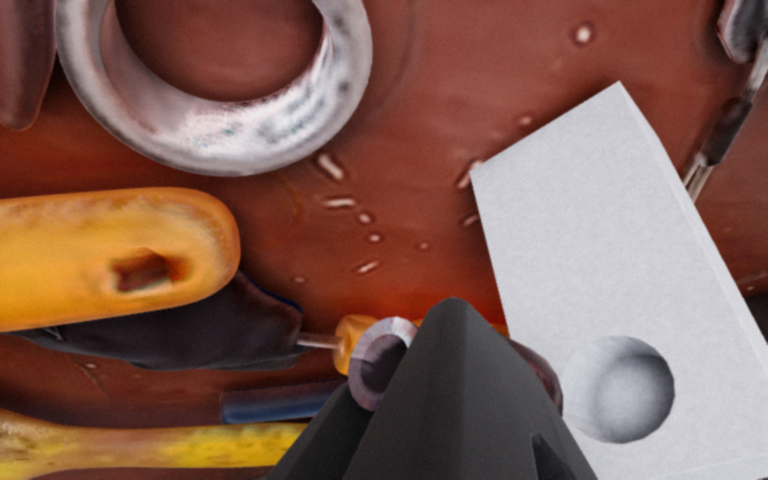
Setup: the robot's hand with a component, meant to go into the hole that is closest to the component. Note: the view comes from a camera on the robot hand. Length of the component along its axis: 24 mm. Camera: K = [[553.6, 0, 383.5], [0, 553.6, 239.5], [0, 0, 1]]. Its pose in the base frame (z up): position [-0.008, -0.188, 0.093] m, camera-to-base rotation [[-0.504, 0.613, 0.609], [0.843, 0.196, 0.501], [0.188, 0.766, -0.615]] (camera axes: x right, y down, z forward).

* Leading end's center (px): [507, 406]
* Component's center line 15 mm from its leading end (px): [441, 381]
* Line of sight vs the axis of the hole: 23 degrees
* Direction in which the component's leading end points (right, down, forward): [0.64, 0.38, 0.66]
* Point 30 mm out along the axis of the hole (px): [527, 345]
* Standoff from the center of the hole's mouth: 30.8 mm
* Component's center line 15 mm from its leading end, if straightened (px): [438, 384]
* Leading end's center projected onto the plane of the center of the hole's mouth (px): [602, 437]

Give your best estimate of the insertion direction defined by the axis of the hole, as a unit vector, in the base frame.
[0.29, 0.96, 0.00]

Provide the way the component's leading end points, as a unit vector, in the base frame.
[0.32, 0.95, 0.01]

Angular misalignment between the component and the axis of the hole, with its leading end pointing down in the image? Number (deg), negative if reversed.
+1

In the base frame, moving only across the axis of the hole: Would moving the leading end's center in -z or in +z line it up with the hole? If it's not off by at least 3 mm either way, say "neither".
-z

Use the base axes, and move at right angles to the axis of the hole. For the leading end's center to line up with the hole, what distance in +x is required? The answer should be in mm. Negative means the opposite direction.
-5.0

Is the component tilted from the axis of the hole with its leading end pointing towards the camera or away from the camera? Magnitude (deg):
1 degree away

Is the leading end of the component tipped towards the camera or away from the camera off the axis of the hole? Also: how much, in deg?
1 degree away

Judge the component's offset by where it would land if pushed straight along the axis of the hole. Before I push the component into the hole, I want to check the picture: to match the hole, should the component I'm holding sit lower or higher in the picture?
higher
